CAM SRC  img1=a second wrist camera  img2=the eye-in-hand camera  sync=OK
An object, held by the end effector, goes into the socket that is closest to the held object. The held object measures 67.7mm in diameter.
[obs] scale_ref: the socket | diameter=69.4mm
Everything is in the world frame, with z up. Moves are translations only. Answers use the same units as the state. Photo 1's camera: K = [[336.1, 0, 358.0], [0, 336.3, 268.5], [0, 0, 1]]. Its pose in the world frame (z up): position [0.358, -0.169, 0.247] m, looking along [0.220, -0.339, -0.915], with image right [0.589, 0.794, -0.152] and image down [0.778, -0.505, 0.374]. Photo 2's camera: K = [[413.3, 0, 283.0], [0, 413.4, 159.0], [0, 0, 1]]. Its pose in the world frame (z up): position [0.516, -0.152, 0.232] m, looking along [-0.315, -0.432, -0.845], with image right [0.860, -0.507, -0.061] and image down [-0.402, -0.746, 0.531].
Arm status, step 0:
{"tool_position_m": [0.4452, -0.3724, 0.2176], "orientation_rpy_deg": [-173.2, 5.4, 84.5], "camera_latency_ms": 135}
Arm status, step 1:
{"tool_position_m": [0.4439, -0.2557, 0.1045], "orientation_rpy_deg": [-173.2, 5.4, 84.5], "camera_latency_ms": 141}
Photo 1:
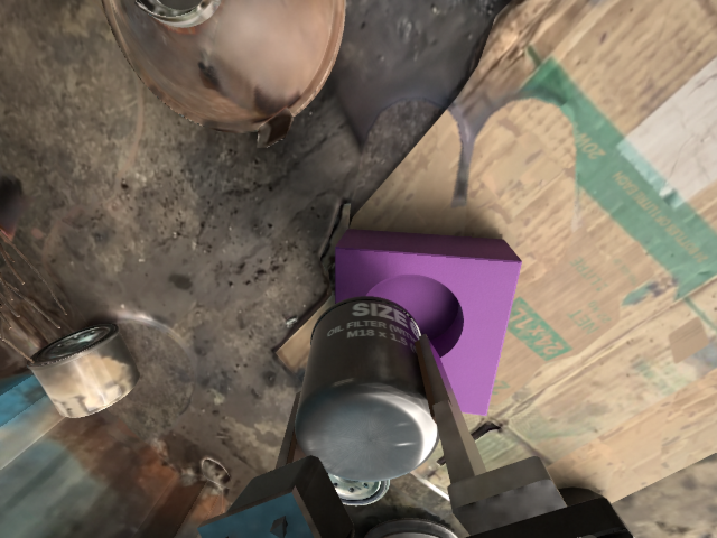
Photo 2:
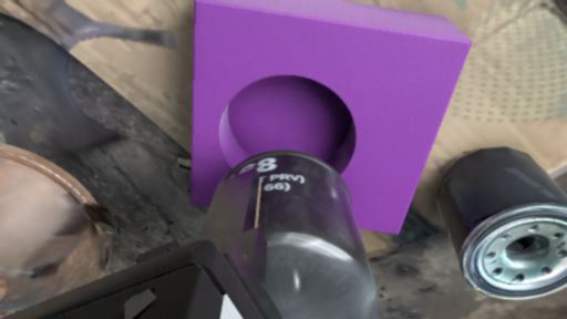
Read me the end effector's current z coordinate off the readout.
0.1045
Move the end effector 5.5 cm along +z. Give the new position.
[0.4439, -0.2557, 0.1595]
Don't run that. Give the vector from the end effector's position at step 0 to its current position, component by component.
[-0.0013, 0.1167, -0.1131]
